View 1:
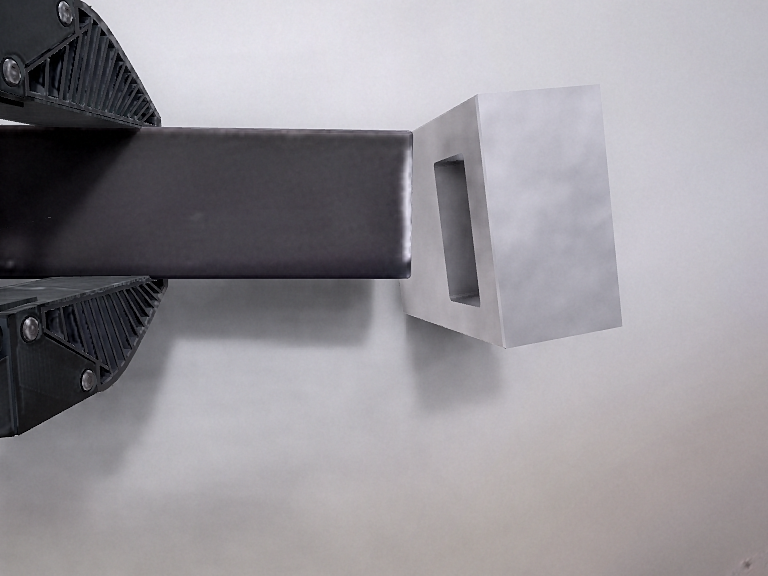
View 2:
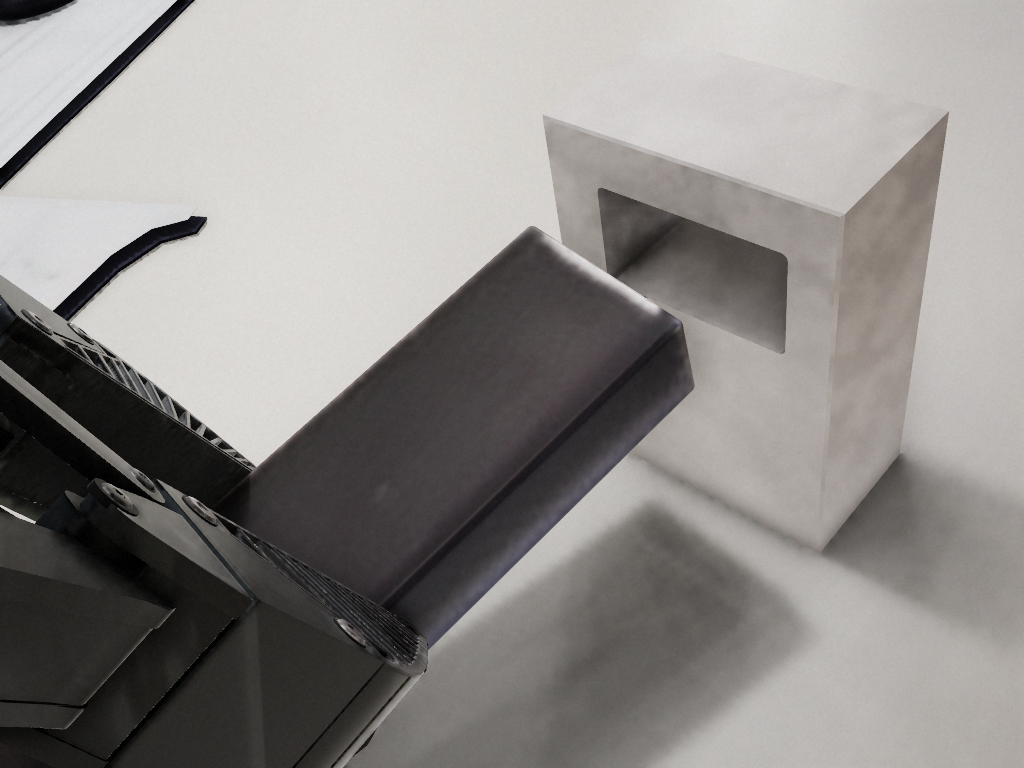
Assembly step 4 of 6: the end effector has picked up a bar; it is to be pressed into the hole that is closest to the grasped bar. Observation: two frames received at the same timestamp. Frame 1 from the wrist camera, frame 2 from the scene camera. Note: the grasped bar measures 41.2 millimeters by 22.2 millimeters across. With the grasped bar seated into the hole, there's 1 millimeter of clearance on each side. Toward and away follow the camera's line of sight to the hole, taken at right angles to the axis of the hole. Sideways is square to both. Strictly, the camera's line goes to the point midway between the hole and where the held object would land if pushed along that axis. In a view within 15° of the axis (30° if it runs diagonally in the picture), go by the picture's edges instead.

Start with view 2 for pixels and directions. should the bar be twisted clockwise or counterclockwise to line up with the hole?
counterclockwise
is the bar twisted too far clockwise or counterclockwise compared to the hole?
clockwise
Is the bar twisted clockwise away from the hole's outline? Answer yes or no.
Yes
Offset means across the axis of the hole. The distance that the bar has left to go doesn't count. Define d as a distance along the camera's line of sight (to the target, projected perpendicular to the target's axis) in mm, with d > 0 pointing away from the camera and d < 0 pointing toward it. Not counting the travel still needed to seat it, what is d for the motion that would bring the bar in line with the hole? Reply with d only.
-9.2
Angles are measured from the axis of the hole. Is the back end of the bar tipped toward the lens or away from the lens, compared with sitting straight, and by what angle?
Away from the lens, 14°
